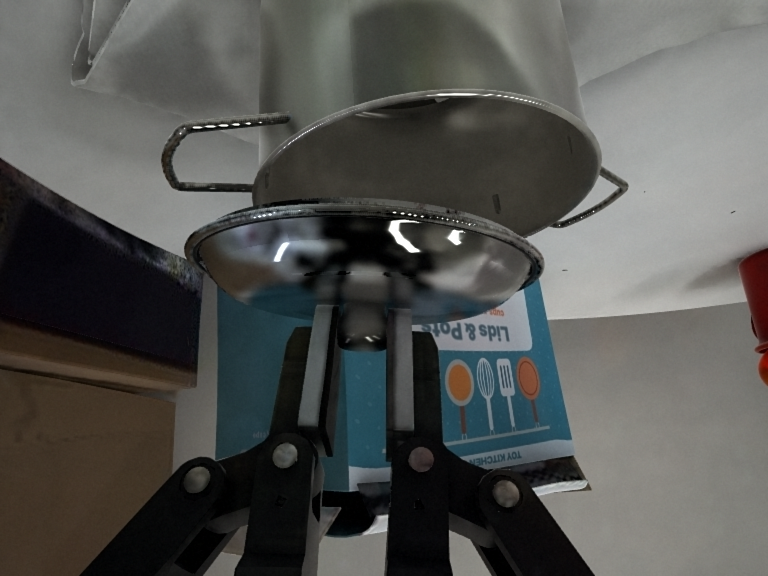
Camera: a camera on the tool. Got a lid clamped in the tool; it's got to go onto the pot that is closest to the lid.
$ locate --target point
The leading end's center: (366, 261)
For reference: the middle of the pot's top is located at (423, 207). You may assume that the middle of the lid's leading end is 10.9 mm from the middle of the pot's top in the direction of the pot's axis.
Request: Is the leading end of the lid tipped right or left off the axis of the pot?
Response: right
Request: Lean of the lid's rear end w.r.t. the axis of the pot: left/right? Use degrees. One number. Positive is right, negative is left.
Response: -6
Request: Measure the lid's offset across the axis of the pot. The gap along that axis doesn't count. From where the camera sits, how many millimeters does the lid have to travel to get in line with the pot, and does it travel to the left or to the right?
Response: 17.4 mm, to the right
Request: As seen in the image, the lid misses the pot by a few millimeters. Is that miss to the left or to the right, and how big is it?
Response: To the left, 17.4 mm
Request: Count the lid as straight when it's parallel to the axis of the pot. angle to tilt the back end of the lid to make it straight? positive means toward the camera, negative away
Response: +4°
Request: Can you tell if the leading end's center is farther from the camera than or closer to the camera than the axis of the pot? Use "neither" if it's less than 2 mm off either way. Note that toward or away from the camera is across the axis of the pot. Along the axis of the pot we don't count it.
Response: farther
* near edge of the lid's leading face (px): (346, 197)
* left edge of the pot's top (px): (258, 221)
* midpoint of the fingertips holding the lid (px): (364, 324)
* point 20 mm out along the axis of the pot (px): (430, 275)
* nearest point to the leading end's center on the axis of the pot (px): (427, 243)
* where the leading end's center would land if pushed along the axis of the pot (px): (364, 227)
